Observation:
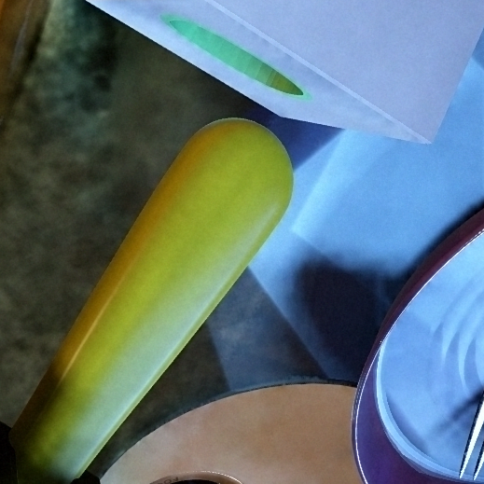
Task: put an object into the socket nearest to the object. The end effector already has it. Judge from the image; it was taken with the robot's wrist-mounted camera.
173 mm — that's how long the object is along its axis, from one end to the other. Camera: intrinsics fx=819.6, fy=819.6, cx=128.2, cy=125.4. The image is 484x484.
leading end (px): [270, 131]
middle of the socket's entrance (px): [238, 59]
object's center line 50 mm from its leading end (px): [97, 376]
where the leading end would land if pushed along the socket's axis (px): [294, 78]

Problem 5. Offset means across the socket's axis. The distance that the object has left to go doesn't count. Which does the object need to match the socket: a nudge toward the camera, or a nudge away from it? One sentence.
It needs a nudge away from the camera.

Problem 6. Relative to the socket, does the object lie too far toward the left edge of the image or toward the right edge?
It lies too far toward the right edge.

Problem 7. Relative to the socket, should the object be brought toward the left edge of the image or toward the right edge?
It should be brought toward the left edge.

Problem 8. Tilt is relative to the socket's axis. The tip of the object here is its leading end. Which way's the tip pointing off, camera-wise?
Away from the camera.

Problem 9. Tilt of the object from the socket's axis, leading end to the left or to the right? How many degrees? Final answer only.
right, 10°

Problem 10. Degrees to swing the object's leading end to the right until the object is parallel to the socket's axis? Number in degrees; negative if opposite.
-10
